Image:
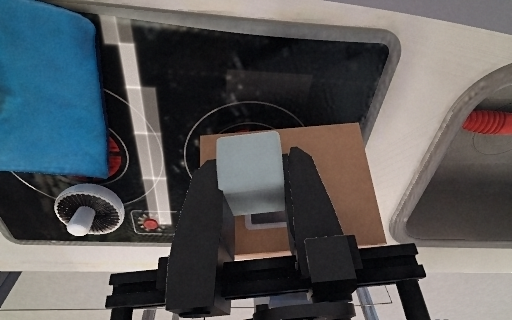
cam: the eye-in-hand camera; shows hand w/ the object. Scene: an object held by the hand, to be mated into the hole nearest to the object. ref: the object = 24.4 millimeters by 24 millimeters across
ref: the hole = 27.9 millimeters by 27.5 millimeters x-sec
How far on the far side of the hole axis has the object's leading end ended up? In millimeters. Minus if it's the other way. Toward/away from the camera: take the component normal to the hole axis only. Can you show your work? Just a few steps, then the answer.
Leading end at (255, 188), hole at (275, 195)
Gap along the axis ≈ 27.2 mm
Pushed straight in, it lands at (257, 204)
Its miss has a component of 8.0 px towards the camera
Scale that way ≈ 1.9 px/mm
Offset = 8.0 / 1.9 = 4.2 mm
Final answer: -4.2
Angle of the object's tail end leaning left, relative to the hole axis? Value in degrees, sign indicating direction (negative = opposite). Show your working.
Leading end at (255, 188)
20 mm back along its center line: (250, 165)
If it were straight, that would be at (253, 171)
The difference has a component of 3.4 px left
At about 2.7 px/mm, that's 3.4 / 2.7 = 1.3 mm
Its tail end leans asin(1.3 / 20) = 4° that way, so its leading end points right
Final answer: 4
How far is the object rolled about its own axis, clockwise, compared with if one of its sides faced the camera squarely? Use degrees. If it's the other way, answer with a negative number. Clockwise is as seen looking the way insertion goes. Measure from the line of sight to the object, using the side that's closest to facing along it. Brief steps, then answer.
Across its leading end, its midline runs from (227, 191) to (283, 185)
Square to the camera, that would run from (228, 194) to (283, 181)
So it's rolled about 8° clockwise
Final answer: 8
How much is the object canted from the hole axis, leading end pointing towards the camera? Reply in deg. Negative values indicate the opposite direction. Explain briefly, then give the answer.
Leading end at (255, 188)
20 mm back along its center line: (250, 165)
If it were straight, that would be at (253, 171)
The difference has a component of 6.9 px away from the camera
At about 2.52 px/mm, that's 6.9 / 2.52 = 2.7 mm
Its tail end leans asin(2.7 / 20) = 8° that way, so its leading end points towards the camera
Final answer: 8
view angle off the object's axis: 26 degrees
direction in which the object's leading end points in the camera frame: [0.10, 0.51, 0.86]
